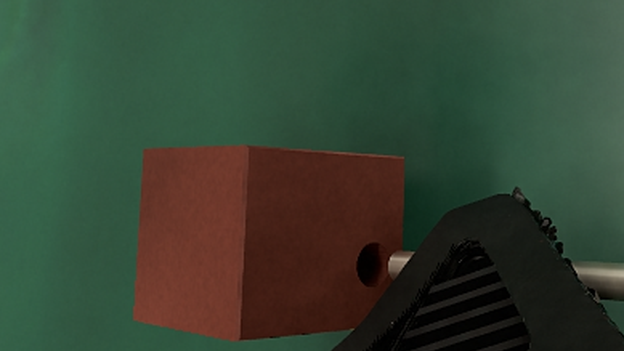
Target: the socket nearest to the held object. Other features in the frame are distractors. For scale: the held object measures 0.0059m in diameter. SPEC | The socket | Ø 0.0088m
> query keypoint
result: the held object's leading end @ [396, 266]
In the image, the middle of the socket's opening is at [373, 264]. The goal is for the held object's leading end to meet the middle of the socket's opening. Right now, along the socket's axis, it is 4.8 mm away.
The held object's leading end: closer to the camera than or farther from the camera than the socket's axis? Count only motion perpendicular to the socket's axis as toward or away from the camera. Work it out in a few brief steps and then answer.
Leading end at [396, 266], socket at [373, 264]
Gap along the axis ≈ 4.8 mm
Pushed straight in, it lands at [379, 264]
Its miss has a component of 6.3 px farther from the camera
Scale that way ≈ 3.67 px/mm
Offset = 6.3 / 3.67 = 1.7 mm
Final answer: farther
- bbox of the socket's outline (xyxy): [356, 242, 389, 287]
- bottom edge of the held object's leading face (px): [395, 281]
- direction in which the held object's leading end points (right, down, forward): [-0.73, 0.07, 0.68]
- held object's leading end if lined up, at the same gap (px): [390, 266]
